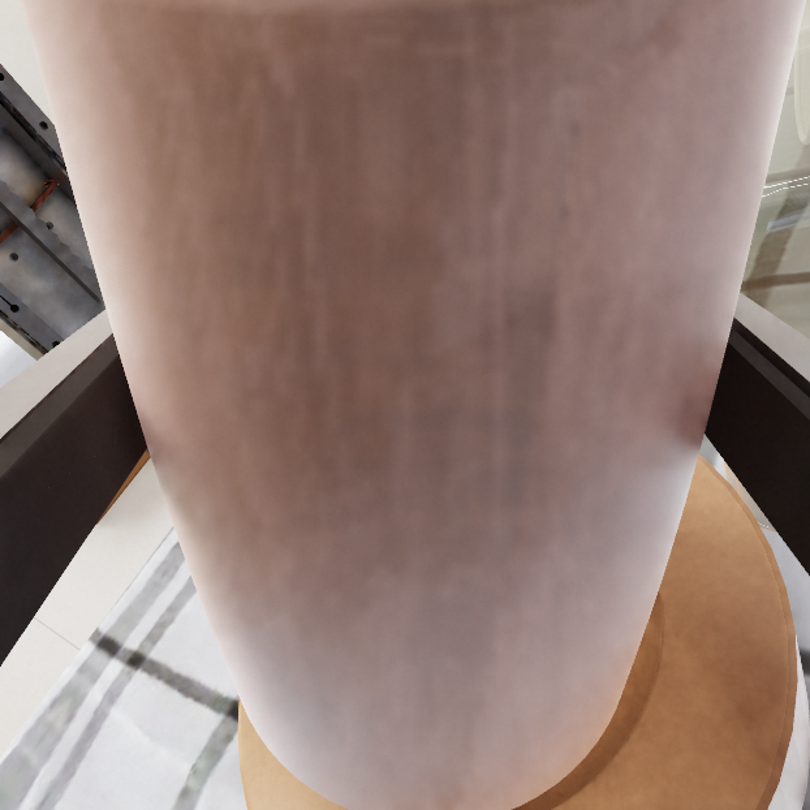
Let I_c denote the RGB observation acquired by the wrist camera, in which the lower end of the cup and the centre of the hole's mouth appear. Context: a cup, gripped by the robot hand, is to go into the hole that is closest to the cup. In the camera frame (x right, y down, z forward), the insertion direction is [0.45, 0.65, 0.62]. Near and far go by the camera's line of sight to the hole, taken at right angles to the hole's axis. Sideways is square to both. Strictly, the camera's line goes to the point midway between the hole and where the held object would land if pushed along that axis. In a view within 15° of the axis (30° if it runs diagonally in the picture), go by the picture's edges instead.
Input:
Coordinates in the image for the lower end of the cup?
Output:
(428, 597)
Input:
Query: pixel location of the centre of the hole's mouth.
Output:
(470, 614)
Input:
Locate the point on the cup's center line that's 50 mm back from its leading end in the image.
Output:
(424, 415)
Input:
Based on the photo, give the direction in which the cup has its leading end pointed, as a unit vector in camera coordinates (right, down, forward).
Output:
[0.02, 0.73, 0.68]
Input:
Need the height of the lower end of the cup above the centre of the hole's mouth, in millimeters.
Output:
19.1 mm
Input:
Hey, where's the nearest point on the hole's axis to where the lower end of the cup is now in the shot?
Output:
(432, 573)
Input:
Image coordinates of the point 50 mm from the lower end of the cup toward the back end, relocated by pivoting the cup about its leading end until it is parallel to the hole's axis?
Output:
(278, 442)
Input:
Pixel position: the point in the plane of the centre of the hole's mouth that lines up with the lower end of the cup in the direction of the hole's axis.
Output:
(467, 637)
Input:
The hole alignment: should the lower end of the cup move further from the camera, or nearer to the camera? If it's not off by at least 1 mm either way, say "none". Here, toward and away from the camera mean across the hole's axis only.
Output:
Further
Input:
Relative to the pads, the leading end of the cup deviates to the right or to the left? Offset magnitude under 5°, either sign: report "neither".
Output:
neither
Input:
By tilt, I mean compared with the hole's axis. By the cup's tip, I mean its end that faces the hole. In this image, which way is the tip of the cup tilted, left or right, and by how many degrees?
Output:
Left, 20.1 degrees
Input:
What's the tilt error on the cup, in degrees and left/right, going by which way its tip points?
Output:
20.1° left
